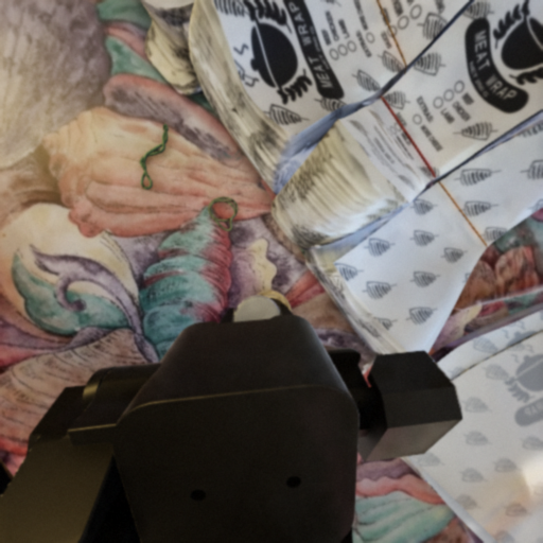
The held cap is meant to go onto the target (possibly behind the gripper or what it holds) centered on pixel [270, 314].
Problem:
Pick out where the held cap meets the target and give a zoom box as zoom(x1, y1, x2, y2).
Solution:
zoom(200, 260, 310, 370)
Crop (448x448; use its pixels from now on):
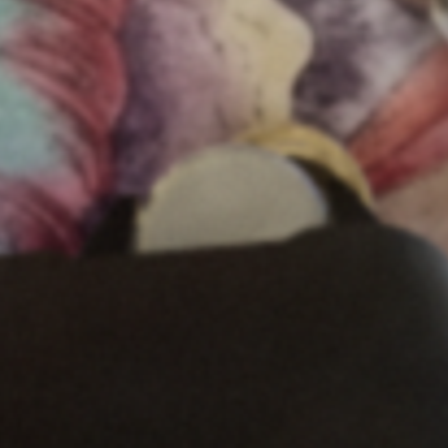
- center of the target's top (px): (286, 224)
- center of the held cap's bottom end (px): (234, 235)
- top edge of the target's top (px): (286, 144)
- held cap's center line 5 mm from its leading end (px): (234, 242)
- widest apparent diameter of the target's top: 160 px
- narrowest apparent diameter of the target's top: 155 px
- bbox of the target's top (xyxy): [207, 145, 366, 301]
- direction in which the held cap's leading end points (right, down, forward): [-0.06, -0.05, 1.00]
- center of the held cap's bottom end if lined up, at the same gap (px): (287, 226)
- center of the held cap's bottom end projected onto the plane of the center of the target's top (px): (235, 232)

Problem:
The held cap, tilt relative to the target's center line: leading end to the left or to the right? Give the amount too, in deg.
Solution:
0°

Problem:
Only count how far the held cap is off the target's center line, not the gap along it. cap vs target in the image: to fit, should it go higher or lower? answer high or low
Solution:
high

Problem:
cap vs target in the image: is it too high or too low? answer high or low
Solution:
low
